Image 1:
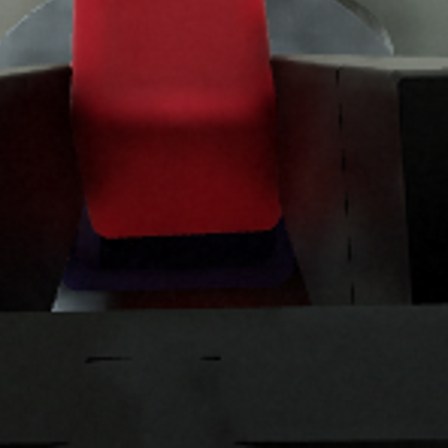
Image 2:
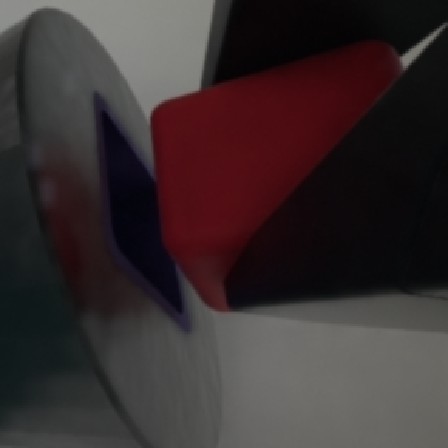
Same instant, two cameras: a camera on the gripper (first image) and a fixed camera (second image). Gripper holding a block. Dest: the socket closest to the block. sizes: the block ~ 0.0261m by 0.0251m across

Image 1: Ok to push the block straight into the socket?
Not yet. Tilt the block's tail end 5° left and 3° towards the camera, pivoting on its leading end. Twist it 3° clockwise, as seen from its tail end. Move the block 1.7 mm left and 0.9 mm away from the camera. Then slide it straight in.
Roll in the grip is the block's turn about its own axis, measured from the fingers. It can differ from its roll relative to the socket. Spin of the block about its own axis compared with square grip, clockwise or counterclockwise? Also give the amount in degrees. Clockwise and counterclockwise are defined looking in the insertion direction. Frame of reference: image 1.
counterclockwise, 1°
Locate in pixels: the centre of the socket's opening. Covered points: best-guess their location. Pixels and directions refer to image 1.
(174, 167)
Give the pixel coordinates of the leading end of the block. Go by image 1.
(182, 151)
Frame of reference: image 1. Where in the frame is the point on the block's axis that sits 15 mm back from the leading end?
(174, 83)
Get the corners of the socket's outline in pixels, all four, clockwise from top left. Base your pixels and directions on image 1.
(87, 82), (263, 73), (276, 265), (74, 271)
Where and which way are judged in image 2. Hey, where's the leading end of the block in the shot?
(175, 211)
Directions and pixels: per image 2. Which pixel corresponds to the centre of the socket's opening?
(142, 211)
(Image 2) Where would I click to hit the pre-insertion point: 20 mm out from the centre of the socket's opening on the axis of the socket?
(291, 172)
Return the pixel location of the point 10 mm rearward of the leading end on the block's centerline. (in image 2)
(253, 199)
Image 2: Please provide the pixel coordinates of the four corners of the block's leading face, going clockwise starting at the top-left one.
(144, 102), (186, 185), (205, 314), (158, 250)
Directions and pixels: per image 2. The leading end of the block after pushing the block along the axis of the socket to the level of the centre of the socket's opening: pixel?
(143, 219)
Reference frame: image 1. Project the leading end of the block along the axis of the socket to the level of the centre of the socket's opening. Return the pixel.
(187, 169)
